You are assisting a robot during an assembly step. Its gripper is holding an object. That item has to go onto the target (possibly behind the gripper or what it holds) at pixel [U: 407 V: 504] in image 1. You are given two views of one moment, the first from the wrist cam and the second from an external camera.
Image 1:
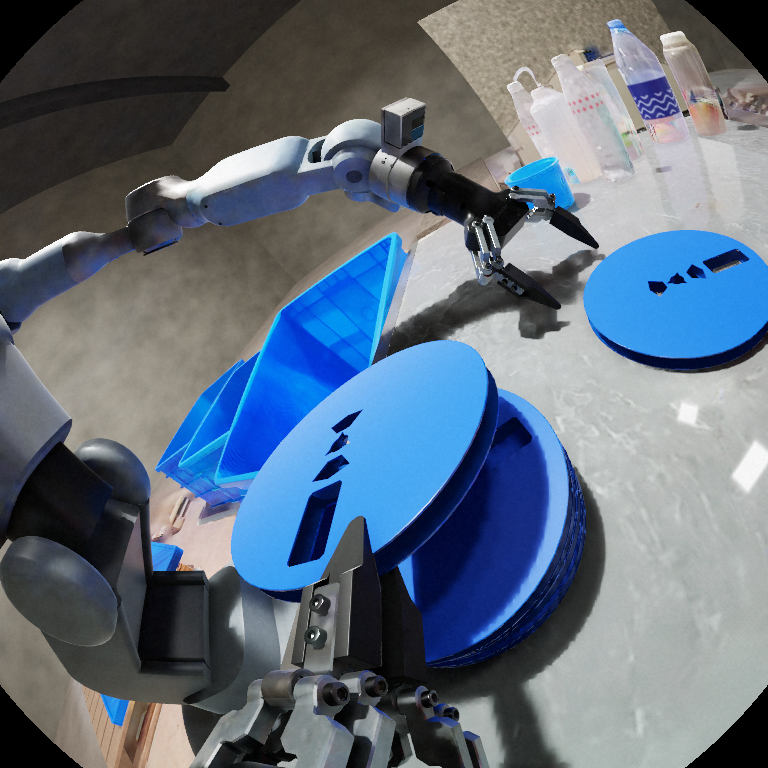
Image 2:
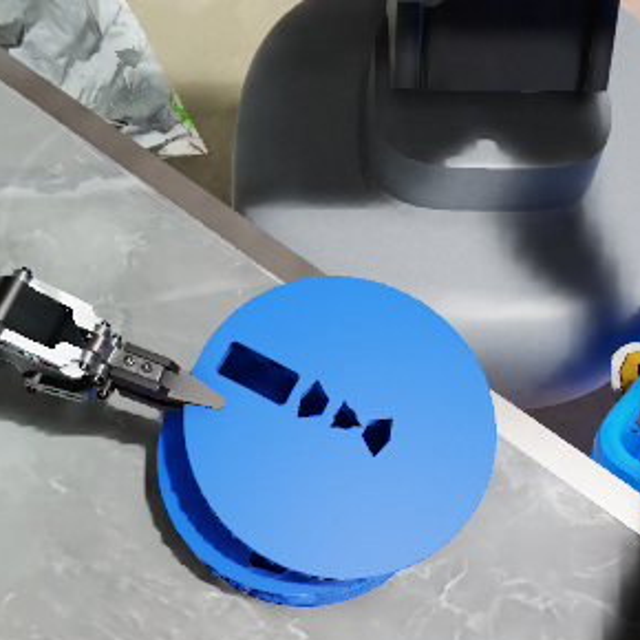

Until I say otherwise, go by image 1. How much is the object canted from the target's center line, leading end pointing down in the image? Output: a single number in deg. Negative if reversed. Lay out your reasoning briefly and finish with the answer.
Leading end at [352, 457]
10 mm back along its center line: [341, 445]
If it were straight, that would be at [340, 447]
The difference has a component of 1.6 px up in the image
At about 1.79 px/mm, that's 1.6 / 1.79 = 0.9 mm
Its back end leans asin(0.9 / 10) = 5° that way, so its leading end points down in the image
Answer: +5

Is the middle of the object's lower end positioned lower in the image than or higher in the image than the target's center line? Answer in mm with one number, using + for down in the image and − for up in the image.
-1.1

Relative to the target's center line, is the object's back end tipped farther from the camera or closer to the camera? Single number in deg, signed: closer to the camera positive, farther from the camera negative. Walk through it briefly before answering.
Leading end at [352, 457]
10 mm back along its center line: [341, 445]
If it were straight, that would be at [340, 447]
The difference has a component of 1.1 px farther from the camera
At about 0.91 px/mm, that's 1.1 / 0.91 = 1.2 mm
Its back end leans asin(1.2 / 10) = 7° that way, so its leading end points closer to the camera
Answer: -7

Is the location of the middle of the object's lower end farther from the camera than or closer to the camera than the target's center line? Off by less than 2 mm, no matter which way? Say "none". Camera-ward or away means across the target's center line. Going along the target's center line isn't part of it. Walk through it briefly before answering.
Image 1: leading end at [352, 457], target at [407, 504]
Image 2: leading end at [342, 423], target at [301, 448]
Let g be the gap along the axis, d the offset away from image 1's camera, and s the offset downward in image 1
s ≈ -1.1 mm
In image 1 it looks 41.0 mm out along the axis: 0.7 g + 0.71 d = 41.0
In image 2 it looks 25.0 mm across the axis (right is positive): 1.0 d - 0.07 s = 25.0
Solving: g = 33.3 mm, d = 24.9 mm
Answer: farther
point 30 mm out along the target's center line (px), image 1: [375, 478]
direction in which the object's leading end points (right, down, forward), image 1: [0.59, 0.73, 0.34]
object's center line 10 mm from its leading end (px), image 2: [344, 418]
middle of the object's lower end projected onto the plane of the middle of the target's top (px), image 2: [341, 442]
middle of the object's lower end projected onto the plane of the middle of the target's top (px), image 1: [386, 485]
